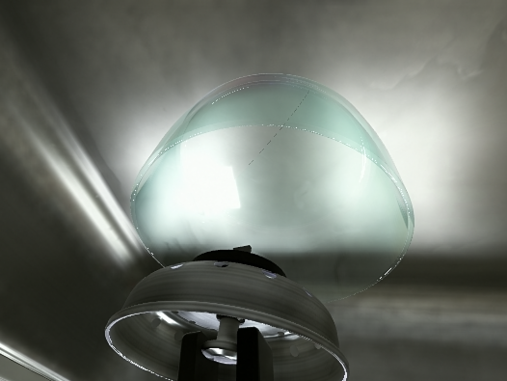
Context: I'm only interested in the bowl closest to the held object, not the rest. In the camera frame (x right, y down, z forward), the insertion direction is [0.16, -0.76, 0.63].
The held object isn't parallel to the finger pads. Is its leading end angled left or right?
right
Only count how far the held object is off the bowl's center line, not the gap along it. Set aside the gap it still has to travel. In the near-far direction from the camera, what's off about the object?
It's too near the camera.
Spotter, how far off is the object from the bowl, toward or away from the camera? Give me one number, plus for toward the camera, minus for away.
+31.2 mm
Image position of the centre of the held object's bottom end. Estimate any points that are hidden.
[242, 247]
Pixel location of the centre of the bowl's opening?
[261, 242]
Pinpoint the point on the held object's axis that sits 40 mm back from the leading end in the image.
[227, 338]
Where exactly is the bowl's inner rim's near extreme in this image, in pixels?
[281, 127]
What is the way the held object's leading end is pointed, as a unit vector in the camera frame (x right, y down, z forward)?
[0.16, -0.77, 0.62]
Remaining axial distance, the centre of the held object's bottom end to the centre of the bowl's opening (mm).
28.9 mm
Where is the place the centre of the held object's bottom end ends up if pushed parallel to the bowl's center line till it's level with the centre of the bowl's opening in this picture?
[250, 201]
